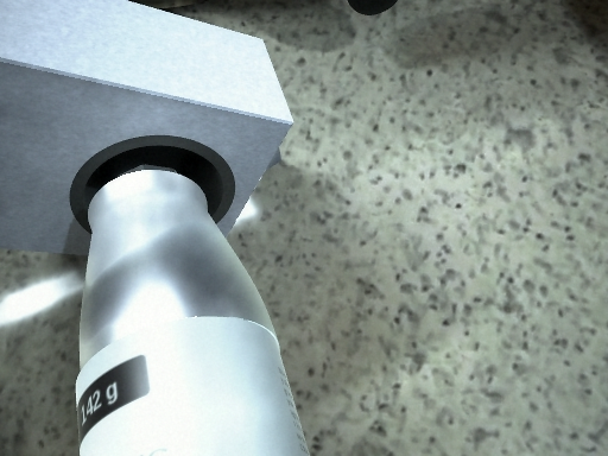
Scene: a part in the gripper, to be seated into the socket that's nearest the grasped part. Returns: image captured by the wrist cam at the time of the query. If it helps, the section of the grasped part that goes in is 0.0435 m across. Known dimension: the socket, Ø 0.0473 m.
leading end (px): (147, 192)
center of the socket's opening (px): (155, 197)
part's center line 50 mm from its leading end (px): (170, 319)
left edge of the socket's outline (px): (82, 207)
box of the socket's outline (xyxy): [83, 145, 223, 241]
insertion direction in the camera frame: [-0.26, -0.76, 0.60]
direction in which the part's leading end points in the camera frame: [-0.28, -0.75, 0.60]
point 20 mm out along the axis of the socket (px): (162, 242)
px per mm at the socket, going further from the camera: 2.0
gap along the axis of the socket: 3.2 mm
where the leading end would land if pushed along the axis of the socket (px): (146, 185)
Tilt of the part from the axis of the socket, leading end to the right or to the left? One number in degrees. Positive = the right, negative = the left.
-1.1
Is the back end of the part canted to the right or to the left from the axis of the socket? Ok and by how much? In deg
right, 1.1 deg
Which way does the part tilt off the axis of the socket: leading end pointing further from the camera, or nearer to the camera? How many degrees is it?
further, 0.6 deg
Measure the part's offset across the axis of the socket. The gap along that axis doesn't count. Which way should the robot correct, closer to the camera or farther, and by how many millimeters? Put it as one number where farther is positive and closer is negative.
+6.2 mm
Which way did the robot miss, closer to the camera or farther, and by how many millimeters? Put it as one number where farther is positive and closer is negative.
-6.2 mm
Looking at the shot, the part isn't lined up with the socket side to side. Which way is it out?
Left
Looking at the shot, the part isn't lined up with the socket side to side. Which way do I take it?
Right
